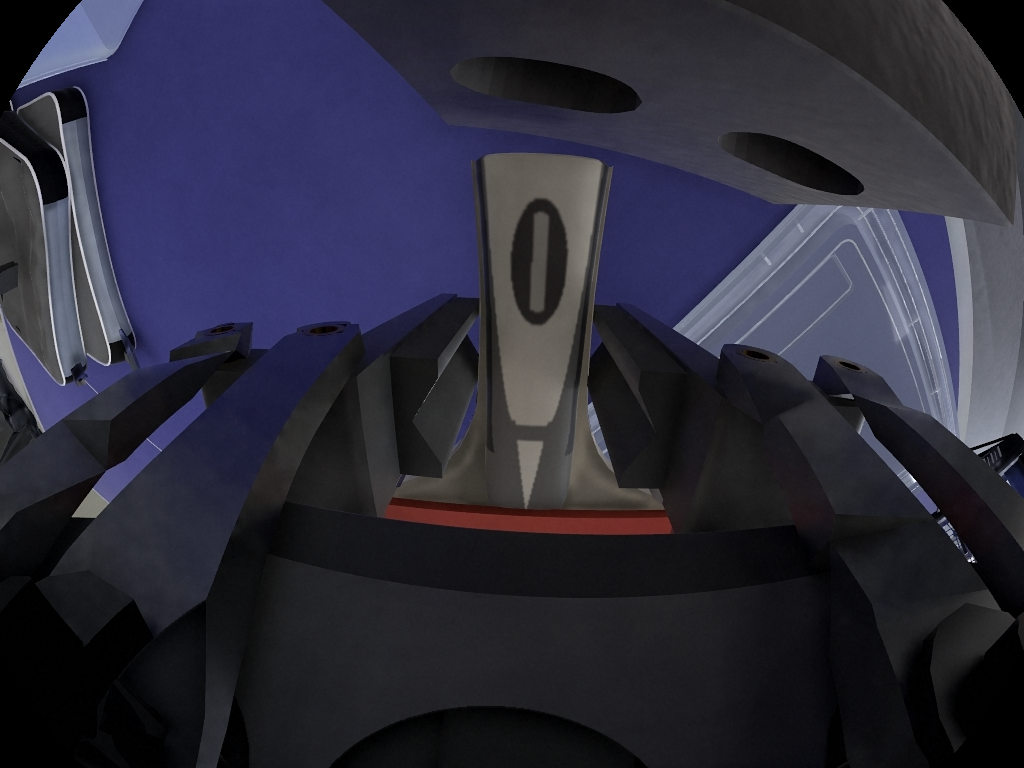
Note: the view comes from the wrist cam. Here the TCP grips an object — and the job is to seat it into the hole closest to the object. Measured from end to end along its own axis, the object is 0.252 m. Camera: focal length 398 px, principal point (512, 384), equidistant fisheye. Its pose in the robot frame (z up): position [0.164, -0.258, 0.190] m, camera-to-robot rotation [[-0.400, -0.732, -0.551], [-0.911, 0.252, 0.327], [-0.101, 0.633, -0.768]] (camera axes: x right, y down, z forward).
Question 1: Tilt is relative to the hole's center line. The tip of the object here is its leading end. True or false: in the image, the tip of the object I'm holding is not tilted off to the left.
False
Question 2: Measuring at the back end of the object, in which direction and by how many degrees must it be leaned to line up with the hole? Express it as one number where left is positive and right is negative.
+8°
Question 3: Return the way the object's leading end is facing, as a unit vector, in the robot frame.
[0.87, -0.38, -0.31]
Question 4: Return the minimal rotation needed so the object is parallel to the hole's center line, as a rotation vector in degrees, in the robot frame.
[-3, 0, -7]
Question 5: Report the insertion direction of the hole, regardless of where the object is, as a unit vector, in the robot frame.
[0.82, -0.50, -0.29]
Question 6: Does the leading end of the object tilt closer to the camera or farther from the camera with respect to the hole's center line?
farther
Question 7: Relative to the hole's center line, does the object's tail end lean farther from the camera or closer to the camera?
closer
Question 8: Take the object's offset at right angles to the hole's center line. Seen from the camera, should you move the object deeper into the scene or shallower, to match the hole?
Shallower
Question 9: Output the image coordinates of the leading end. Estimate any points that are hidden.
(542, 162)
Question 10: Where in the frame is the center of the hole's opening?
(545, 86)
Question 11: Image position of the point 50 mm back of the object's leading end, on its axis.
(534, 351)
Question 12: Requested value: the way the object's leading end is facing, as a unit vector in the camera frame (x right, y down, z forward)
[0.03, -0.93, -0.36]
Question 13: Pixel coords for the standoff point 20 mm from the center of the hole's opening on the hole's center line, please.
(529, 174)
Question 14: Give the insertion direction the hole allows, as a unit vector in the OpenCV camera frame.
[0.16, -0.91, -0.39]
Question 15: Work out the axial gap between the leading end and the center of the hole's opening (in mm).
13.8 mm
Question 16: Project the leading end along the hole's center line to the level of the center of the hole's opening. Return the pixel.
(550, 112)
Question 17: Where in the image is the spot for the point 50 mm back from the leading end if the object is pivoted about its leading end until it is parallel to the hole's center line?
(510, 347)
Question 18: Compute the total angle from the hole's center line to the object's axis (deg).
8°
